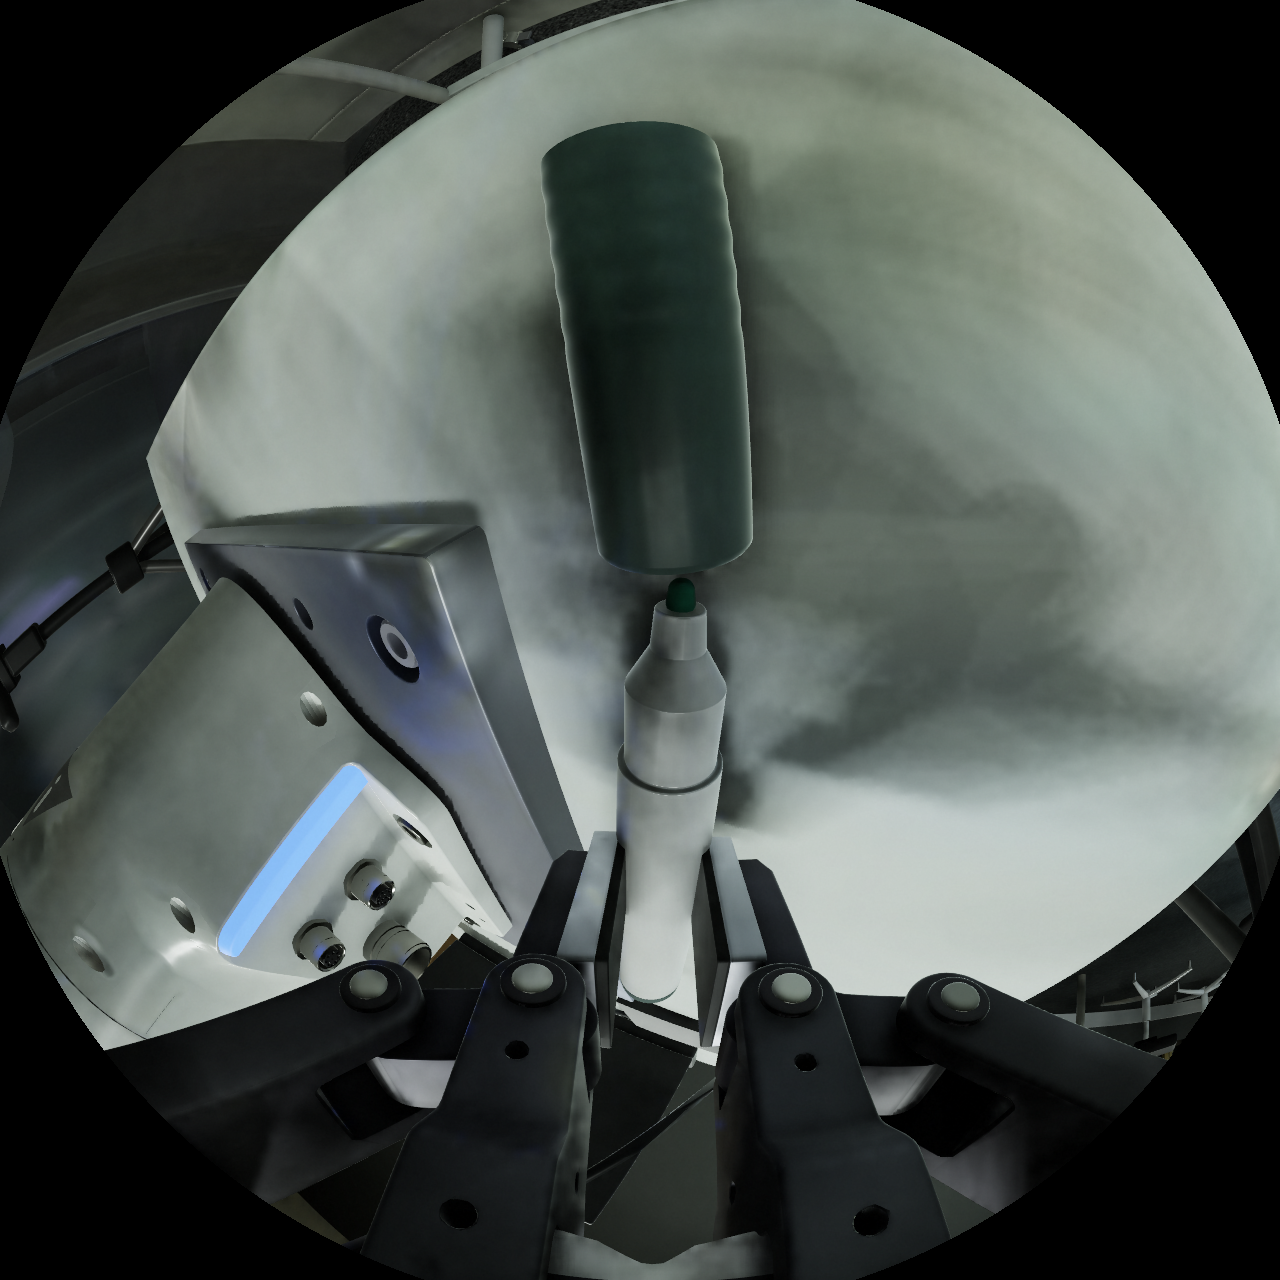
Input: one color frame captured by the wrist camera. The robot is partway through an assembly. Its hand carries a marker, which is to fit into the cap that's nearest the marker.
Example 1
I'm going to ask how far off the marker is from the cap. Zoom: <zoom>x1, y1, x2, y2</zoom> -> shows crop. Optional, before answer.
<zoom>530, 410, 860, 740</zoom>
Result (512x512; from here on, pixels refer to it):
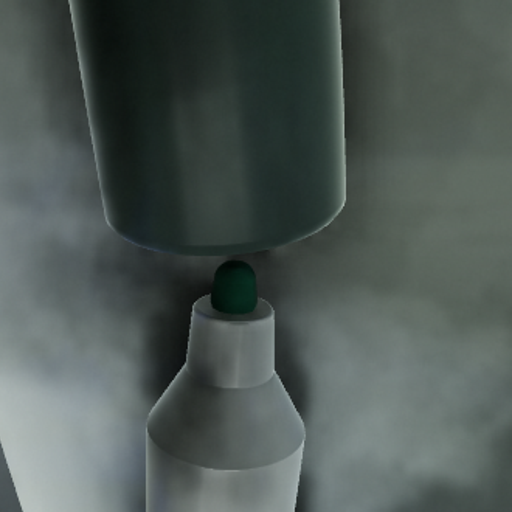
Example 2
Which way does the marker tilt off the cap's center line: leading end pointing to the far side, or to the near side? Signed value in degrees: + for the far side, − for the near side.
9
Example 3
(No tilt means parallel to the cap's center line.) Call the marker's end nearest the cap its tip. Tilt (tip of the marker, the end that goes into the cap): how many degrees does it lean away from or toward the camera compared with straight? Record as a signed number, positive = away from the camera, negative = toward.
9°
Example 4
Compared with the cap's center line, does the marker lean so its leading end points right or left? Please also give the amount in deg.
right, 7°
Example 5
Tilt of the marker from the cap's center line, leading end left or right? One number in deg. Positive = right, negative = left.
7
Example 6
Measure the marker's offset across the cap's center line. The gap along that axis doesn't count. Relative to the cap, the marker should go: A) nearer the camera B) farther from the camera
A
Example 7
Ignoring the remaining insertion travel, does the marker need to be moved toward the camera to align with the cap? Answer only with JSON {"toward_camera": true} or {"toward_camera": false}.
{"toward_camera": true}
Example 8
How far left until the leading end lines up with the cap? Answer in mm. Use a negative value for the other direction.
0.5
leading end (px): (236, 261)
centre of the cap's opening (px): (225, 203)
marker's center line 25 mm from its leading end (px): (220, 500)
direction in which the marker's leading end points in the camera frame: [0.02, -0.90, -0.44]
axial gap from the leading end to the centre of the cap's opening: 8.2 mm
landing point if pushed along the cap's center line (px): (228, 170)
